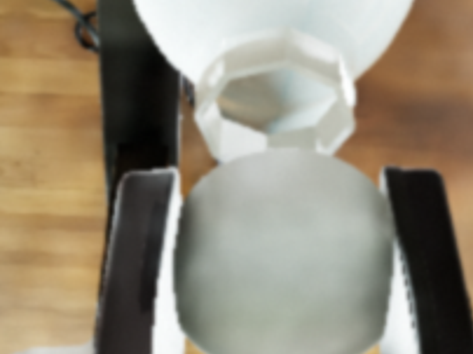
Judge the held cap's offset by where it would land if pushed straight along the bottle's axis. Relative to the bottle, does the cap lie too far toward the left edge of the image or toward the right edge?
It lies too far toward the right edge.

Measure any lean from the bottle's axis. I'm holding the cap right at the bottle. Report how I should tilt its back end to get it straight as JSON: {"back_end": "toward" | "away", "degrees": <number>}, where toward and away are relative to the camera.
{"back_end": "away", "degrees": 13}

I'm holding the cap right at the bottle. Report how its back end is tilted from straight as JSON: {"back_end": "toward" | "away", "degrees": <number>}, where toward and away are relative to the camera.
{"back_end": "toward", "degrees": 13}

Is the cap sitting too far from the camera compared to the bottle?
No

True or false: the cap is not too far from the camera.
True

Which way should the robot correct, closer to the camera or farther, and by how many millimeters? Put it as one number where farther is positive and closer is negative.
+1.7 mm
